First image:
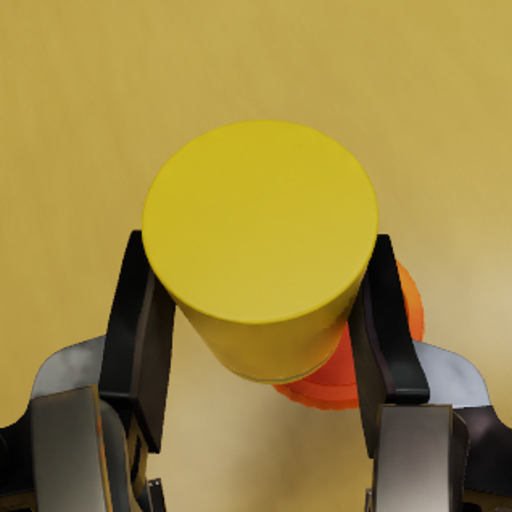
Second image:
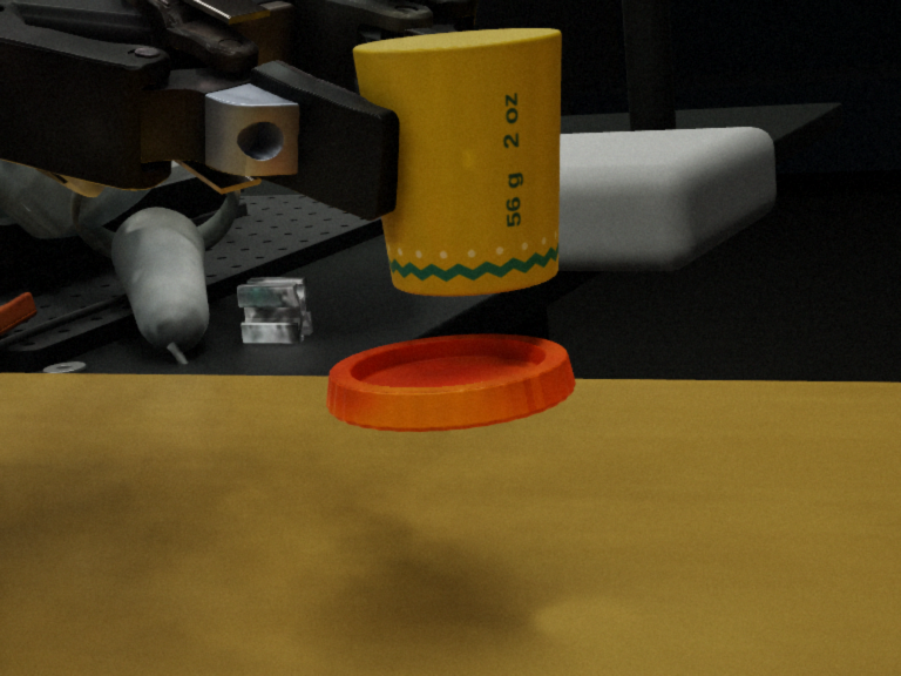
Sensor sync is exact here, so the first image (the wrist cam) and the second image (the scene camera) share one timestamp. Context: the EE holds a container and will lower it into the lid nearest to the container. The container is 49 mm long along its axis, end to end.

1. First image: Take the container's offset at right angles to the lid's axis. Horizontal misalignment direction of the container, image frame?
left
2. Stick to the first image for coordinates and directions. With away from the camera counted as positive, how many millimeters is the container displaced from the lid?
-5.0 mm
